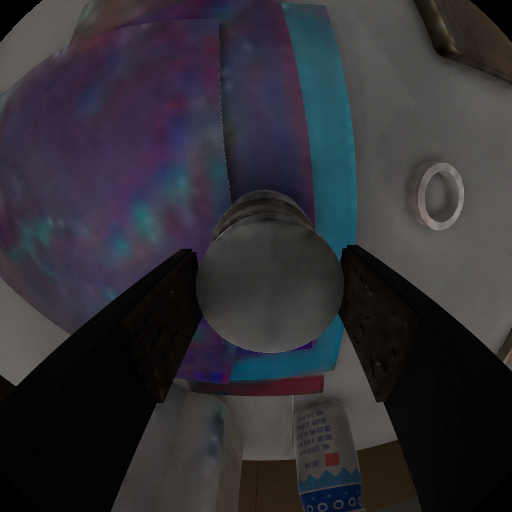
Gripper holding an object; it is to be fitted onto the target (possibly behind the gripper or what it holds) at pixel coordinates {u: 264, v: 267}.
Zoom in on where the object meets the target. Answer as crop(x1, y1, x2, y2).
crop(140, 150, 360, 370)
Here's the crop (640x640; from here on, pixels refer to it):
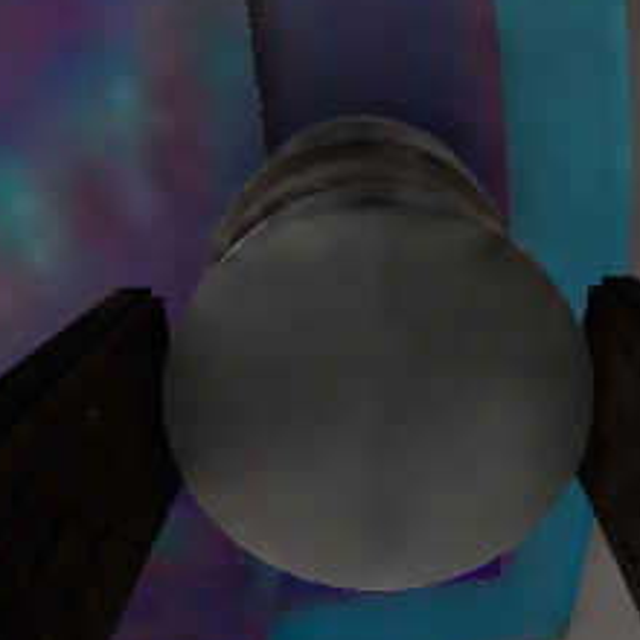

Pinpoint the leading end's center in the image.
(377, 372)

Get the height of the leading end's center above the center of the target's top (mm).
5 mm

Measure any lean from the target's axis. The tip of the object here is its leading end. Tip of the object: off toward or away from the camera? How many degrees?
Away, 4°

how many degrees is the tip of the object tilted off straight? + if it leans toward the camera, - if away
-4°

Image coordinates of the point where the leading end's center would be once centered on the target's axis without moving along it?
(360, 356)

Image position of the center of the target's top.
(361, 340)

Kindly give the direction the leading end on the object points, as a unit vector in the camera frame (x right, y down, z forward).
[0.05, -0.31, 0.95]

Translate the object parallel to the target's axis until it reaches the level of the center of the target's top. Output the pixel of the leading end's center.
(377, 355)

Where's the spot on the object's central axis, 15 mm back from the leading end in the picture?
(377, 426)

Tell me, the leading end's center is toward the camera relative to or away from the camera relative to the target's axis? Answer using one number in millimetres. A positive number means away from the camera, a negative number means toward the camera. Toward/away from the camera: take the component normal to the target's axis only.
2

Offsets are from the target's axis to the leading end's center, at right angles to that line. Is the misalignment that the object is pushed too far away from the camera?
Yes

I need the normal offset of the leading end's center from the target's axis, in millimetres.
3 mm
